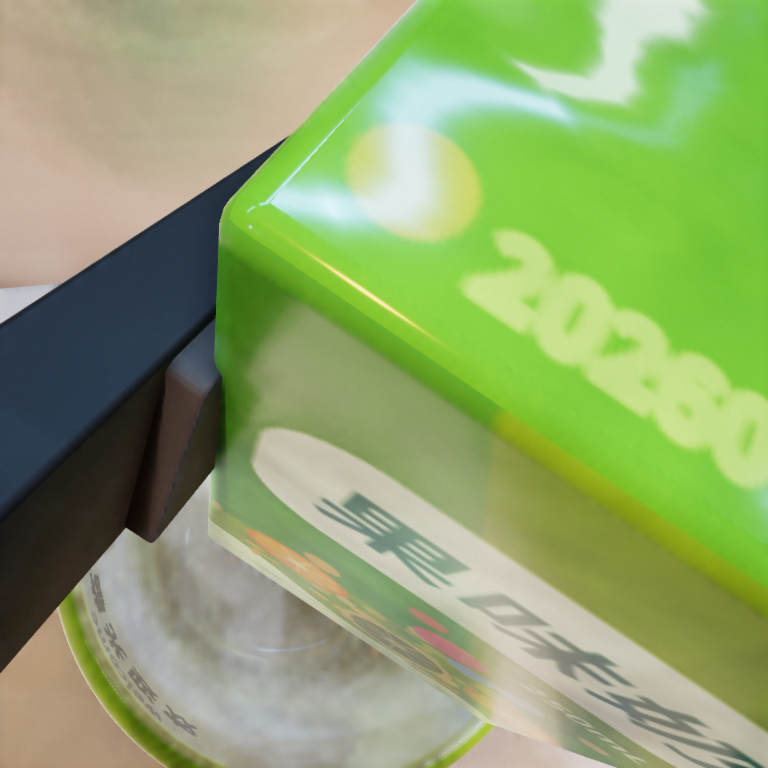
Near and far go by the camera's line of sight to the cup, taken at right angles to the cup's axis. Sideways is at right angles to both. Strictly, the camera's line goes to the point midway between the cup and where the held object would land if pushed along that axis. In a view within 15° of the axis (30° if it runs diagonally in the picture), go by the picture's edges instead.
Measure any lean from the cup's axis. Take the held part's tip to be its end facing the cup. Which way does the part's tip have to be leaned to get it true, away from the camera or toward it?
Toward

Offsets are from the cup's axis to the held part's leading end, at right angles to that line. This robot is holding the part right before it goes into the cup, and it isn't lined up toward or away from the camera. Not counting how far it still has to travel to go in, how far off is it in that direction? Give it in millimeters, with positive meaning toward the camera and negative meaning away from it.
-6.1 mm

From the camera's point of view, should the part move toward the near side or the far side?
Toward the near side.

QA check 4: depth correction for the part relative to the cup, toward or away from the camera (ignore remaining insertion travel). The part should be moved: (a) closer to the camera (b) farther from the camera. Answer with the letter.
a

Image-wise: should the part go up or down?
Up
